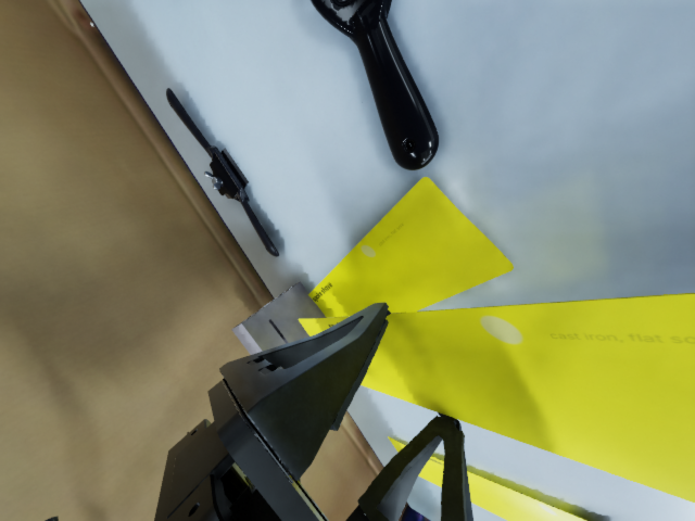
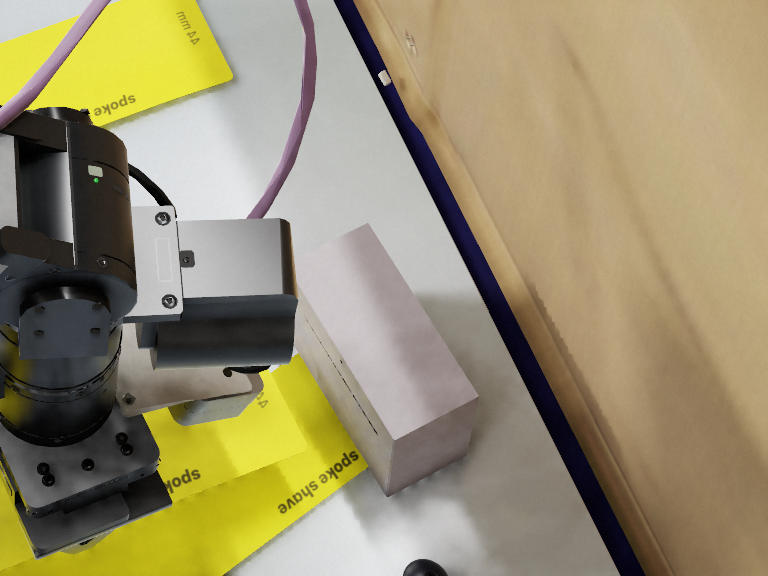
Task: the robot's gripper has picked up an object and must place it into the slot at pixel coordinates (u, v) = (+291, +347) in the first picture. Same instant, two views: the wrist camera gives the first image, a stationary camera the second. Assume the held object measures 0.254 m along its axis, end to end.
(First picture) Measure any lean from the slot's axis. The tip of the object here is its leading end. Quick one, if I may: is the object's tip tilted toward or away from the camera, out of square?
Away
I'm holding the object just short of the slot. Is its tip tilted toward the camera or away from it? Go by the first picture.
Away from the camera.
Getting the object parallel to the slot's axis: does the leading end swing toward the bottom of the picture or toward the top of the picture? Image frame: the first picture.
Down
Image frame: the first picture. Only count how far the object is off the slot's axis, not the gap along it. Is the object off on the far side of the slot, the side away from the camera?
Yes
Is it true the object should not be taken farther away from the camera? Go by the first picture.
Yes
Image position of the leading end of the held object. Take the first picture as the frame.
[318, 348]
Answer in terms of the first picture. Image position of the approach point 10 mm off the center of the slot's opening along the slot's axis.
[294, 347]
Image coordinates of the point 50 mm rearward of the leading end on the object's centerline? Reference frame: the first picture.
[344, 352]
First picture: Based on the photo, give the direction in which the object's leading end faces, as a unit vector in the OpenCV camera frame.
[-0.55, 0.24, 0.80]
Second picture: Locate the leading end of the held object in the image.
[278, 388]
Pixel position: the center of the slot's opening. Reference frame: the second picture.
[340, 375]
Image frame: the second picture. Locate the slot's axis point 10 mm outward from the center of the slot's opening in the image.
[323, 383]
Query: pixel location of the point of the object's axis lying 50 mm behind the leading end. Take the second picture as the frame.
[189, 422]
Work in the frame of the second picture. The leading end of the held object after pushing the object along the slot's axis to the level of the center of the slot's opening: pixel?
[327, 363]
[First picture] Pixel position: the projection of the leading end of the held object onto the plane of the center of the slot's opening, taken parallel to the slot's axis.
[305, 349]
